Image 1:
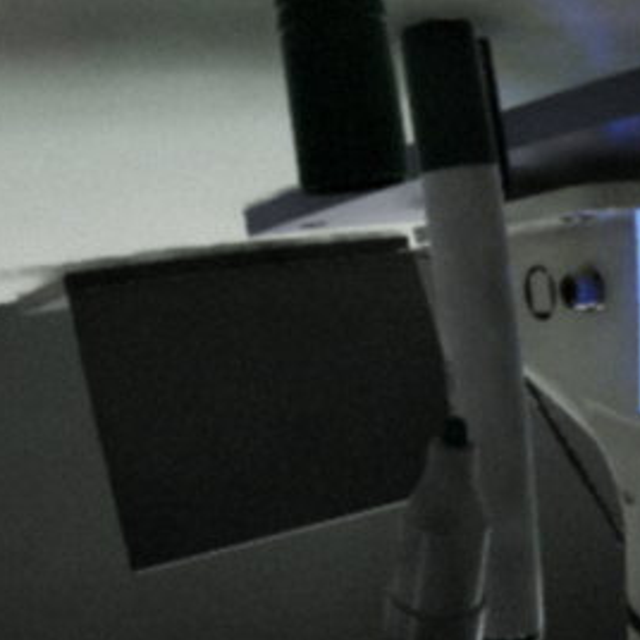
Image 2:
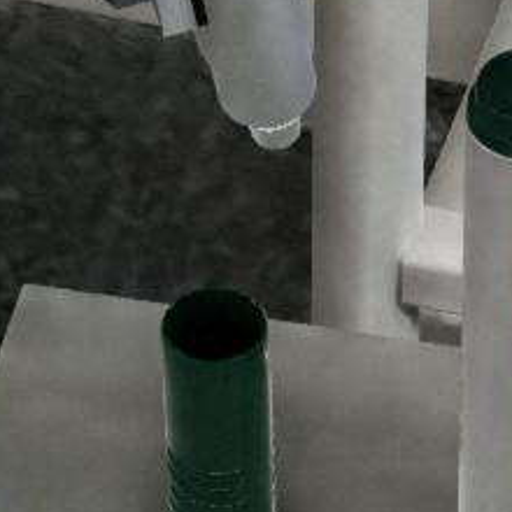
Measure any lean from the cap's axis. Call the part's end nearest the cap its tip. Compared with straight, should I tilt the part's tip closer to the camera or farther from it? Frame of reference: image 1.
Farther from the camera.

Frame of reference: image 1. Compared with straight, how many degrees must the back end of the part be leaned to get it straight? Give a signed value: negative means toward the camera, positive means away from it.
-10.8°

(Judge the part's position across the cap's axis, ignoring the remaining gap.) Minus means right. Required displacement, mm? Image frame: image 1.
9.7 mm

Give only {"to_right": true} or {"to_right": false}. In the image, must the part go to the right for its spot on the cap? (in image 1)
{"to_right": false}

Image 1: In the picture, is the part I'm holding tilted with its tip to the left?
No

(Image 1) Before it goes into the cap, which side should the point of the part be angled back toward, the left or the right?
It should be angled back toward the left.

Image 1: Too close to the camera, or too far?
Too far.

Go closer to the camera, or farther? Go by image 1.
Closer.

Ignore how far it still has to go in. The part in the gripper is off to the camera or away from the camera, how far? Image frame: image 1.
Away from the camera, 1.9 mm.
